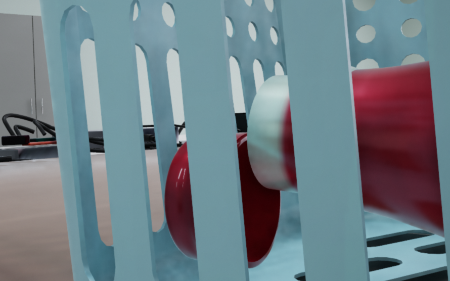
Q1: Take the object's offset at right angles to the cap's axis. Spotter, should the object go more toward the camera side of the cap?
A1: Yes
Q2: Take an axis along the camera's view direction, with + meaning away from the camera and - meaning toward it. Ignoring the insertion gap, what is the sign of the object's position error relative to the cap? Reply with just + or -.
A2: +
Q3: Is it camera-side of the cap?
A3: No.
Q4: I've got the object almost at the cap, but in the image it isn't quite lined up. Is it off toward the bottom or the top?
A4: top
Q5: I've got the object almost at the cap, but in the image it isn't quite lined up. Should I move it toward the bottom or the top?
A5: bottom
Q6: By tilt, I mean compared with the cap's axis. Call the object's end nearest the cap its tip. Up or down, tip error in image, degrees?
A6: Up 6°
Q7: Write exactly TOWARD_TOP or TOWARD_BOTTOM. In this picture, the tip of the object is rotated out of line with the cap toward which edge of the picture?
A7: TOWARD_TOP
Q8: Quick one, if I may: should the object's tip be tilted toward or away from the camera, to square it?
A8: Toward
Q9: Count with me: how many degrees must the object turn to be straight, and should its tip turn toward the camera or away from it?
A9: 3 degrees, toward the camera.
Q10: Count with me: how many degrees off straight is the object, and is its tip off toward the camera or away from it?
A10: 3 degrees, away from the camera.
